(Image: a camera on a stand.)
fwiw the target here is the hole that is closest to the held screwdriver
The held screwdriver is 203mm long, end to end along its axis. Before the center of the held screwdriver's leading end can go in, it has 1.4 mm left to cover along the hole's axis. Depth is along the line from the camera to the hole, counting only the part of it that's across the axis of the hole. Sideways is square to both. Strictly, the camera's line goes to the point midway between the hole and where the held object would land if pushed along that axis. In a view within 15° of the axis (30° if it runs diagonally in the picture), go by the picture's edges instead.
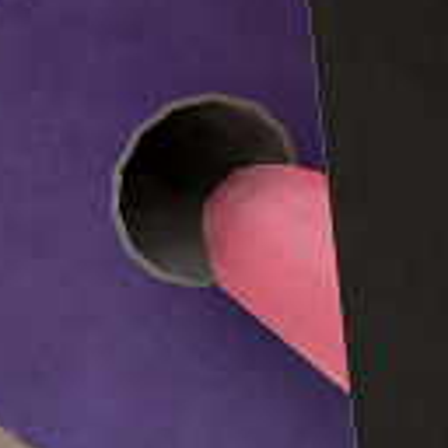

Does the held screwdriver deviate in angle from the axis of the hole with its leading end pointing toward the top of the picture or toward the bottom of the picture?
Up

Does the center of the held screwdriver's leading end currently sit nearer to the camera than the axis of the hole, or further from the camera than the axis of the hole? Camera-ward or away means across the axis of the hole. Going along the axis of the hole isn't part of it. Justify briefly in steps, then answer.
Leading end at (250, 213), hole at (206, 190)
Gap along the axis ≈ 1.4 mm
Pushed straight in, it lands at (242, 208)
Its miss has a component of 40.2 px further from the camera
Scale that way ≈ 13.68 px/mm
Offset = 40.2 / 13.68 = 2.9 mm
Answer: Further

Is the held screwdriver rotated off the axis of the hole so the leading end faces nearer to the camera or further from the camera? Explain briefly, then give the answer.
Leading end at (250, 213)
10 mm back along its center line: (317, 270)
If it were straight, that would be at (312, 250)
The difference has a component of 15.4 px further from the camera
At about 13.94 px/mm, that's 15.4 / 13.94 = 1.1 mm
Its back end leans asin(1.1 / 10) = 6° that way, so its leading end points nearer to the camera
Answer: Nearer
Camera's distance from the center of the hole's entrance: 23.2 cm
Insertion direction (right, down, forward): [-0.49, -0.23, 0.84]
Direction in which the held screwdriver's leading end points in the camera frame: [-0.52, -0.36, 0.77]
